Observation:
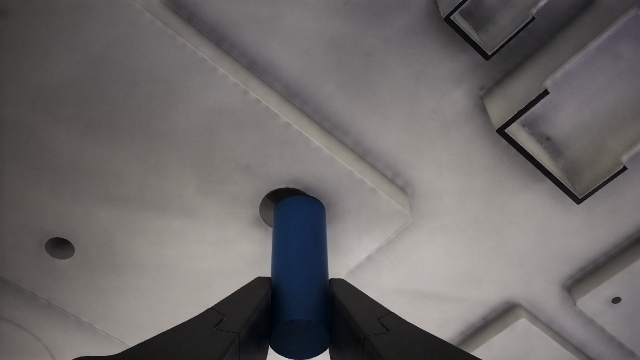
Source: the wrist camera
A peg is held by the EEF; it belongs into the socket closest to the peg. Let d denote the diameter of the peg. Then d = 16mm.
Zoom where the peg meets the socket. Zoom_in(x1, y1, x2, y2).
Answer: zoom_in(210, 160, 410, 360)
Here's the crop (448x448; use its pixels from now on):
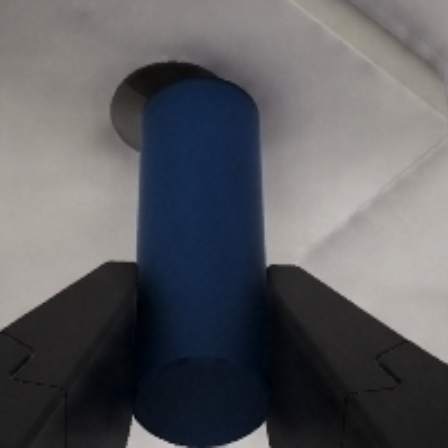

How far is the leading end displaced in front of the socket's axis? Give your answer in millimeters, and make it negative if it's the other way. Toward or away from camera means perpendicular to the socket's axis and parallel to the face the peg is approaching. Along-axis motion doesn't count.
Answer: 0

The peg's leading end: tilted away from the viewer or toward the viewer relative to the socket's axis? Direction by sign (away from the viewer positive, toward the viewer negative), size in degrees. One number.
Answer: -4

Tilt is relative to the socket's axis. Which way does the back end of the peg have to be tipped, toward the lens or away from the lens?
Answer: Toward the lens

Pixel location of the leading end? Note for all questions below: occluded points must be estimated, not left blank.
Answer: (200, 118)

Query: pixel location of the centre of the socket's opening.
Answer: (172, 112)

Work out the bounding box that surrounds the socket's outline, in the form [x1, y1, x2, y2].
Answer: [111, 63, 234, 160]

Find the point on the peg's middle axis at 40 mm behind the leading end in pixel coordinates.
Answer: (201, 347)

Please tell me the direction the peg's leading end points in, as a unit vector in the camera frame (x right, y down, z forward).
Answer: [-0.02, -0.63, 0.77]

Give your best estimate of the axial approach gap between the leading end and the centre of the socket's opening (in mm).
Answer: 2 mm

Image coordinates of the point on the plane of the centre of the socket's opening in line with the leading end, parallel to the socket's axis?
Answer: (200, 111)

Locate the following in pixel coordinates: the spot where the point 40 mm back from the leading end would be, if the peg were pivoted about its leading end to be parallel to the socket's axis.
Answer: (201, 329)
